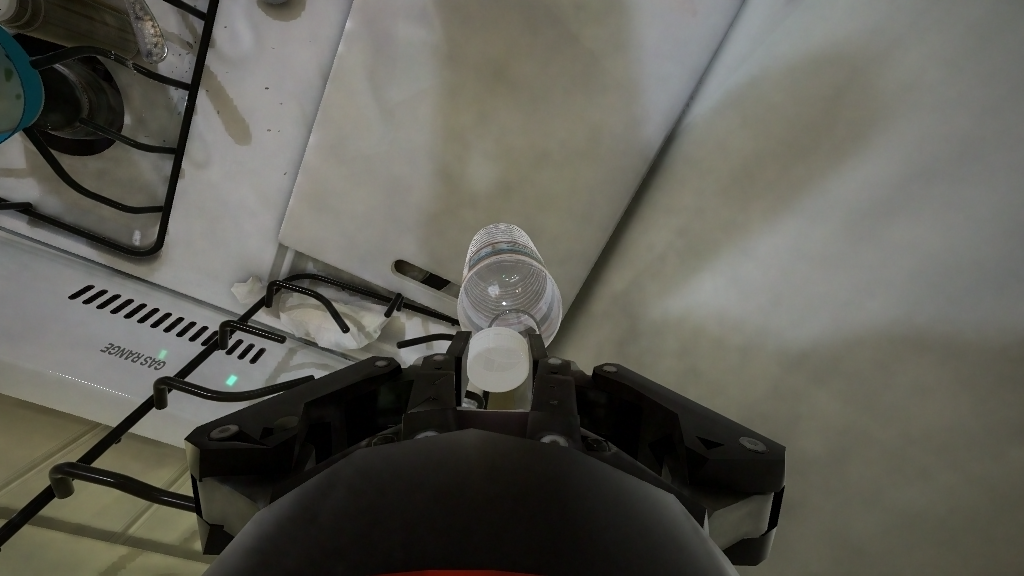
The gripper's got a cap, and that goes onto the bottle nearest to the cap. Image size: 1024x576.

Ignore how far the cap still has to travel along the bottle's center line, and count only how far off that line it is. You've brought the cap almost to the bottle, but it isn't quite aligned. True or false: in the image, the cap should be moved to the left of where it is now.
False

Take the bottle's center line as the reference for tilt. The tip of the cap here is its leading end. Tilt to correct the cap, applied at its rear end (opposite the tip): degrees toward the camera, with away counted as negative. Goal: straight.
11°

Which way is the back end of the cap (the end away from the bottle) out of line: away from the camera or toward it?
Away from the camera
